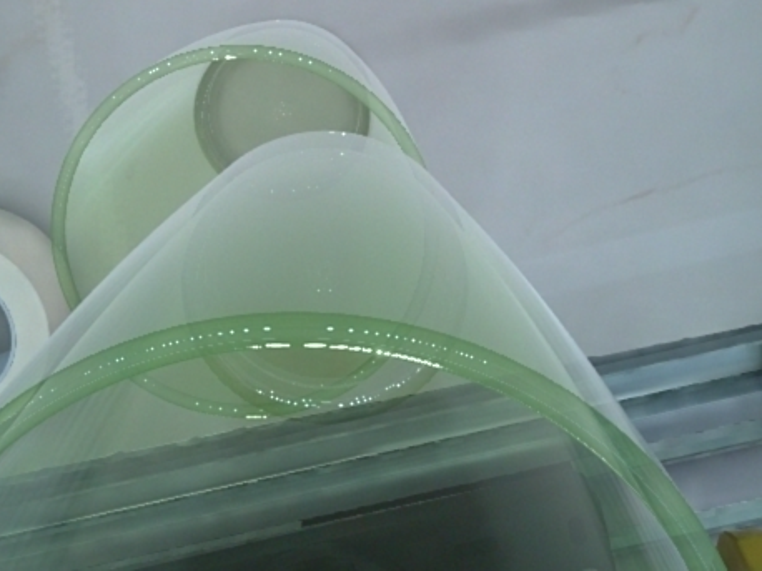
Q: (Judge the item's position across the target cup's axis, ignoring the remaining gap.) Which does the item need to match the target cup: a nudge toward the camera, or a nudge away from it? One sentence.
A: It needs a nudge toward the camera.

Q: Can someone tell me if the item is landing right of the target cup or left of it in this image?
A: It's landing right of it.

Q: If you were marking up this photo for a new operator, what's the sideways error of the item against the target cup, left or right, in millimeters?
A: Right, 18 mm

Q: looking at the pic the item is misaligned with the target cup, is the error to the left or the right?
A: to the right
